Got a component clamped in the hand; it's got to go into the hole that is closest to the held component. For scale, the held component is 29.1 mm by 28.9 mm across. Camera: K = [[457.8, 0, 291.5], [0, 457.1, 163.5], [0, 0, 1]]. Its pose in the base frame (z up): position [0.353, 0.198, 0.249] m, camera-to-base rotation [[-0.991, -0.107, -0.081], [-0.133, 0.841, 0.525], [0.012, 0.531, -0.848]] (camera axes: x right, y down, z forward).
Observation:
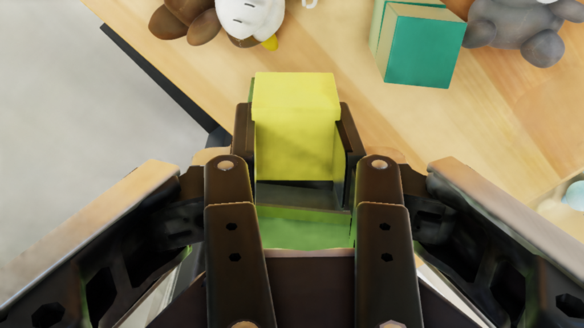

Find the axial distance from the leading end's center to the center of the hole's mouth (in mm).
8.1 mm
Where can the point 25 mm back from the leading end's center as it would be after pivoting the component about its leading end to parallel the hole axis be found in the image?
(303, 98)
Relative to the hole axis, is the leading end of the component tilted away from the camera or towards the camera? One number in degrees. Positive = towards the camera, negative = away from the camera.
-4
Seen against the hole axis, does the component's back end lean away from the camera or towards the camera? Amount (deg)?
Towards, 4°
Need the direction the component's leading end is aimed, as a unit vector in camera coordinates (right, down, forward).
[-0.02, 0.81, 0.58]
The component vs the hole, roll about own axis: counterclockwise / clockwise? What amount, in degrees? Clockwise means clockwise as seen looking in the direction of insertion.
Counterclockwise, 1°
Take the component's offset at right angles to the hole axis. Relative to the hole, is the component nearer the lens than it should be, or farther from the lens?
Farther
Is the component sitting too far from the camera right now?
Yes
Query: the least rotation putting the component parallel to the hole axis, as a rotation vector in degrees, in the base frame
[3, 0, -7]
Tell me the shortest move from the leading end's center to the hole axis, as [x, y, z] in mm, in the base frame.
[-3.3, 0.0, 2.8]
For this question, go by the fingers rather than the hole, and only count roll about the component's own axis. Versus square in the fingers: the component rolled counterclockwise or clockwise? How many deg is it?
0°
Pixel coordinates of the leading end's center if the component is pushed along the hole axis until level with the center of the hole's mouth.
(290, 175)
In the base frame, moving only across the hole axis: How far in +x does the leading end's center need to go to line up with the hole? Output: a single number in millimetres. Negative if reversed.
-3.3
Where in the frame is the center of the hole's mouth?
(299, 180)
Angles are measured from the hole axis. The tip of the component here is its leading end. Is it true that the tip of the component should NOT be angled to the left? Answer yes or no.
no
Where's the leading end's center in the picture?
(293, 158)
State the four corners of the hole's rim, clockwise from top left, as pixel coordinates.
(257, 153), (338, 162), (347, 211), (252, 202)
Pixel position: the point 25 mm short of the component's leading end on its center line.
(295, 100)
